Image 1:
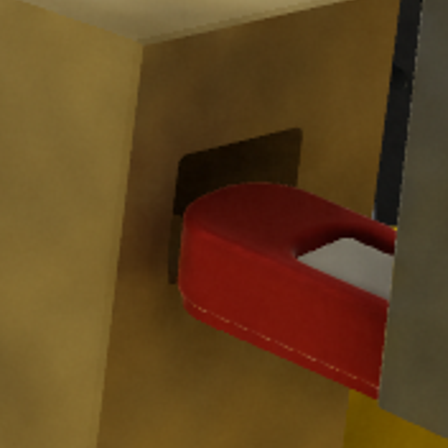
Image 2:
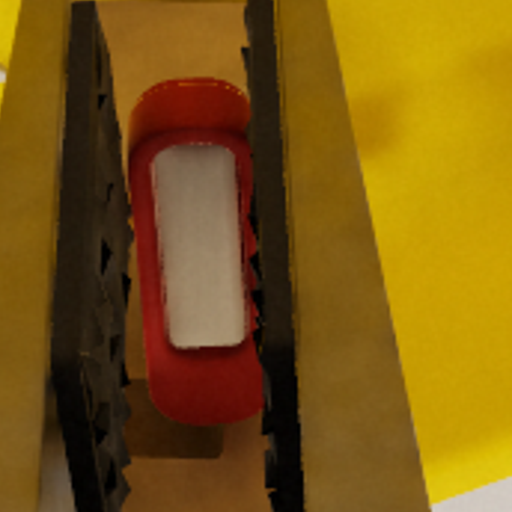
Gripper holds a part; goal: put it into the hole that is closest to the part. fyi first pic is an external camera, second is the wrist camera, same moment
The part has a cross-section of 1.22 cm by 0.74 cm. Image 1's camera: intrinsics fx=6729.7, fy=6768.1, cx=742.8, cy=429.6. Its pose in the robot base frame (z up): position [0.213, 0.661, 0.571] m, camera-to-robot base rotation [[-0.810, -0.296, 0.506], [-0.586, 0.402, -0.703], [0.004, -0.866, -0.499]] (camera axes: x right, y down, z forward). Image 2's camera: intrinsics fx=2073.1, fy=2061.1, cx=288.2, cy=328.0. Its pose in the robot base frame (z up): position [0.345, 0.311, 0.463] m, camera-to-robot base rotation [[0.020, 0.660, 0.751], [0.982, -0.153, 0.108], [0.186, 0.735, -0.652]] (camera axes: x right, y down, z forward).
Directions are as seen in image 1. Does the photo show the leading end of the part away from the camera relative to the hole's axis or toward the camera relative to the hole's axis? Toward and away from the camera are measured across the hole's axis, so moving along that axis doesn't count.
toward
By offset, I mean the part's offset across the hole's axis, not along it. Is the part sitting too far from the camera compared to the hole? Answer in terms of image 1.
No
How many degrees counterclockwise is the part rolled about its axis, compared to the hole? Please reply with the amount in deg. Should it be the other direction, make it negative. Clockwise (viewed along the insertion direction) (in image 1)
7
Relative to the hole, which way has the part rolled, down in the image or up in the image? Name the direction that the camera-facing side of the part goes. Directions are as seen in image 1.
down
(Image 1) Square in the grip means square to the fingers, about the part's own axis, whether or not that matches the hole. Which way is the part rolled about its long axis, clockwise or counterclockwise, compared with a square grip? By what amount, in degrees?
1 degree counterclockwise
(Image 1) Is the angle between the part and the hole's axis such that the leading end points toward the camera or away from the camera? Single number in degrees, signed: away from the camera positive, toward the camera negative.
-2
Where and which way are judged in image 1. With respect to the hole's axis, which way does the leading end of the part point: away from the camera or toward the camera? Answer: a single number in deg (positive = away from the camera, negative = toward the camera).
-2
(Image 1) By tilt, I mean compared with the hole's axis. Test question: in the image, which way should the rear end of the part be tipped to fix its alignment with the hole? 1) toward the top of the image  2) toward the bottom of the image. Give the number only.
1
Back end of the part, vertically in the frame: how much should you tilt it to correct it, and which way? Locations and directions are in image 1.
3°, up
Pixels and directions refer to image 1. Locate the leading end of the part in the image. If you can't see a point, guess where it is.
[204, 234]
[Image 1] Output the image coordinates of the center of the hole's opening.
[234, 205]
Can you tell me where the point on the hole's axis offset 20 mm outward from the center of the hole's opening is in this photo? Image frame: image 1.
[442, 280]
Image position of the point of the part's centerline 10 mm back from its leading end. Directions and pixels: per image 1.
[307, 279]
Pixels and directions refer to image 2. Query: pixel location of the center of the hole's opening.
[150, 417]
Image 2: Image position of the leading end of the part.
[213, 400]
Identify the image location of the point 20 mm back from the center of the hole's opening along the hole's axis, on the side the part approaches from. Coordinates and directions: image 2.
[135, 283]
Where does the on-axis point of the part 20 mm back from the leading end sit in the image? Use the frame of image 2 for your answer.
[202, 255]
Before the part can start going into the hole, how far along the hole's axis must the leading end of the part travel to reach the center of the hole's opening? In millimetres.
2.4 mm
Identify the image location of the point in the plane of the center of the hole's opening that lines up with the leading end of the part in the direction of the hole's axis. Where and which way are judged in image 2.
[214, 415]
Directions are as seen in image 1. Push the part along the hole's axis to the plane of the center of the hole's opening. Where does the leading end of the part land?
[179, 225]
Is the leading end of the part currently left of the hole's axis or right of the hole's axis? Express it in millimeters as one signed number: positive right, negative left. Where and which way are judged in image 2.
6.4
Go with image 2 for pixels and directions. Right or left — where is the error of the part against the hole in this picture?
Right
